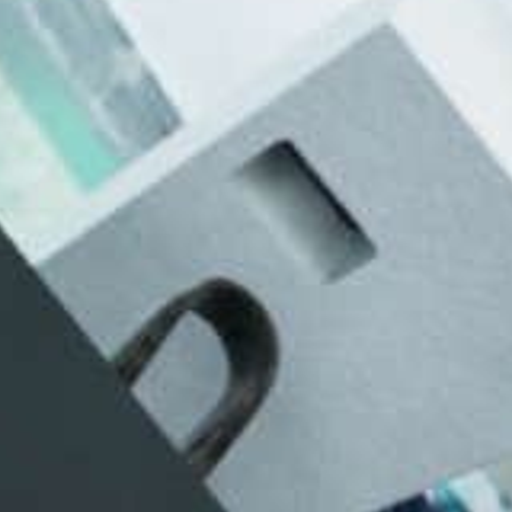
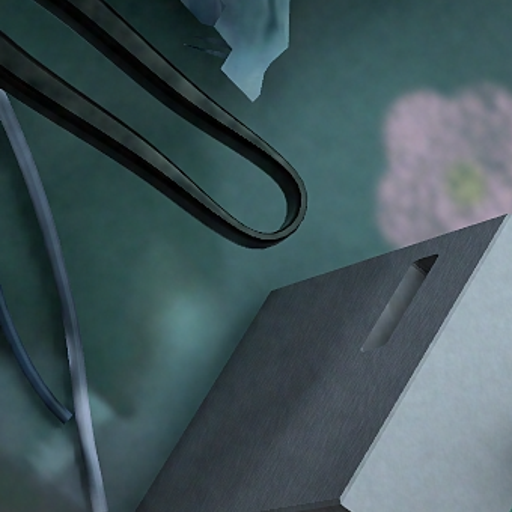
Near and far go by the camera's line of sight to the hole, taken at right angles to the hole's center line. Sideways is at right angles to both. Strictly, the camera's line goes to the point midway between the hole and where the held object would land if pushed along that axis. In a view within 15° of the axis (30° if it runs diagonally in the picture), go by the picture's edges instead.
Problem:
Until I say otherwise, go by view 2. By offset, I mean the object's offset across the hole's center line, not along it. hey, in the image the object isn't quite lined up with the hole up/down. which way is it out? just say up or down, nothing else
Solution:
down
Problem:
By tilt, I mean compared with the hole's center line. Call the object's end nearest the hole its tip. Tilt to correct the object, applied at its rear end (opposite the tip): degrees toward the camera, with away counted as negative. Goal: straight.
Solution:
6°
